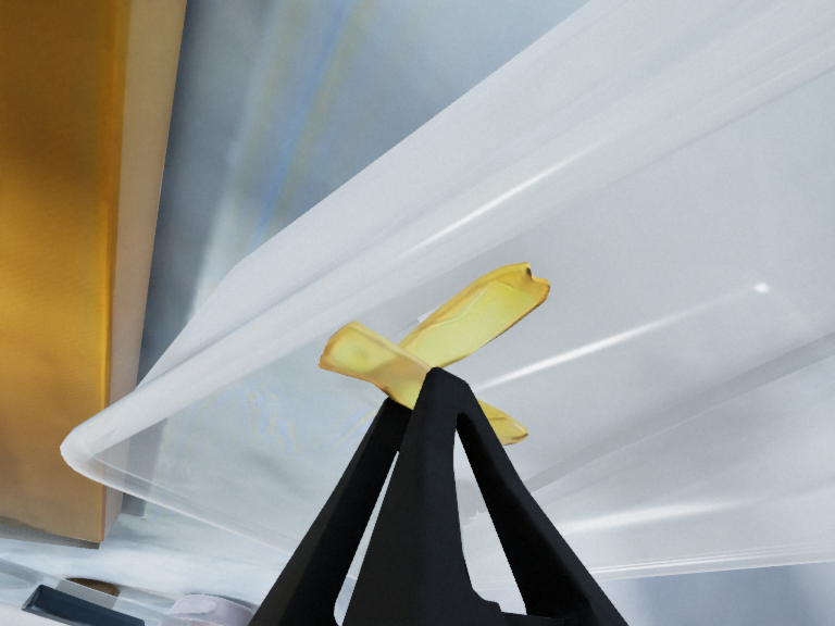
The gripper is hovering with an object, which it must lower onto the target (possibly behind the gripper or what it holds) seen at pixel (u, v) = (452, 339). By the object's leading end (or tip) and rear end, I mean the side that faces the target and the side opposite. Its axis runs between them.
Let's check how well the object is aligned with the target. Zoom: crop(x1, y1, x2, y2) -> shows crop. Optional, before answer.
crop(250, 160, 680, 590)
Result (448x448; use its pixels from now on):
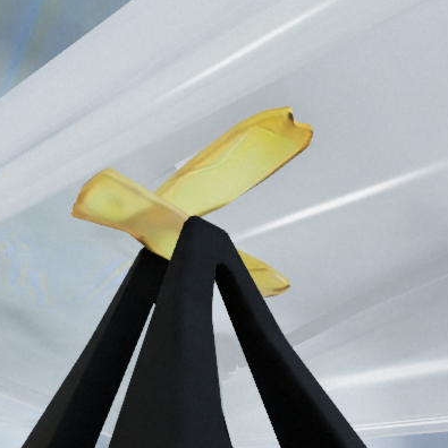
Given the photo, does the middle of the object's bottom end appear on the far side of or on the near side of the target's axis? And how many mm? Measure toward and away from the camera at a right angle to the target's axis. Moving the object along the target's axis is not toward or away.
2.7 mm to the far side
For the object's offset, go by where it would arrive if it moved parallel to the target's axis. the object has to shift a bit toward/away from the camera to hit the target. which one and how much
toward, 2.7 mm
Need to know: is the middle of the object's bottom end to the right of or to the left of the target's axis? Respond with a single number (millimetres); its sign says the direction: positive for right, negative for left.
-5.7
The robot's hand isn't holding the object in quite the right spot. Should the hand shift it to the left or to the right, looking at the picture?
It should shift it to the right.
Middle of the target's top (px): x=210, y=186
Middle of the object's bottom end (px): x=192, y=245
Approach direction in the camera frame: [0.05, -0.70, 0.71]
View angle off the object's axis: 56°
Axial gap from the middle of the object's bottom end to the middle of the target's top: 22.1 mm
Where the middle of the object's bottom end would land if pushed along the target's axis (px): x=193, y=191
